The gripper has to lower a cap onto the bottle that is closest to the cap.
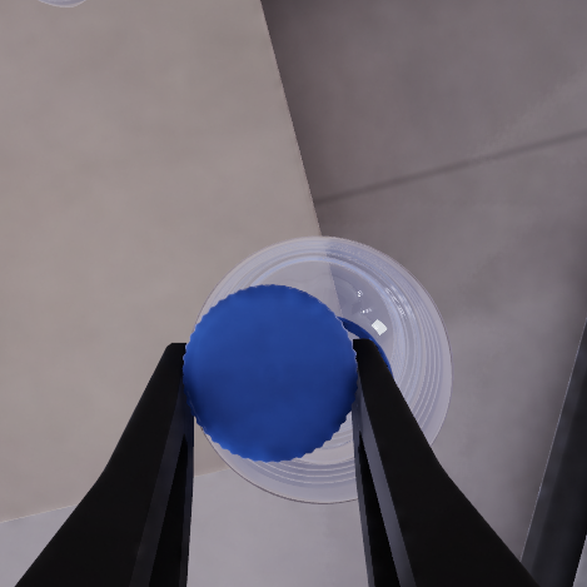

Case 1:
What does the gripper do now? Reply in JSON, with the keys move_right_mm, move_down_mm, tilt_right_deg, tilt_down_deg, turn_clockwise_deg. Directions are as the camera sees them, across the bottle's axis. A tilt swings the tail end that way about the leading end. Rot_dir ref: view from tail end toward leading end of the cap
{"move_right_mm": 9.0, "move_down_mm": 6.0, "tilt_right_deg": -2, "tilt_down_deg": 3, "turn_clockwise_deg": 0}
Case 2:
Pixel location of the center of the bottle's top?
[321, 395]
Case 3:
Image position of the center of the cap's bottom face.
[270, 369]
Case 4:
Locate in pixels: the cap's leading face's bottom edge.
[270, 455]
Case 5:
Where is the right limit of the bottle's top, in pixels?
[390, 396]
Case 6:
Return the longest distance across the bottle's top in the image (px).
139 px
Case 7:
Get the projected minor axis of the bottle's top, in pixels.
134 px
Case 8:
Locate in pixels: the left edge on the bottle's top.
[253, 394]
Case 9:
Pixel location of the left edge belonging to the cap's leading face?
[187, 368]
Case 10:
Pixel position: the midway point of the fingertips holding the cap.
[270, 359]
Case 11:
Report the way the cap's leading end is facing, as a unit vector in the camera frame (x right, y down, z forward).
[0.06, 0.12, 0.99]
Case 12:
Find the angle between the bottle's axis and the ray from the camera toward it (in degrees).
7.4 degrees
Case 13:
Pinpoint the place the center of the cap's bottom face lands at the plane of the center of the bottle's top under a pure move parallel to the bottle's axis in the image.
[273, 362]
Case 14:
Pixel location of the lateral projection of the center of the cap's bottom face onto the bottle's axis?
[322, 404]
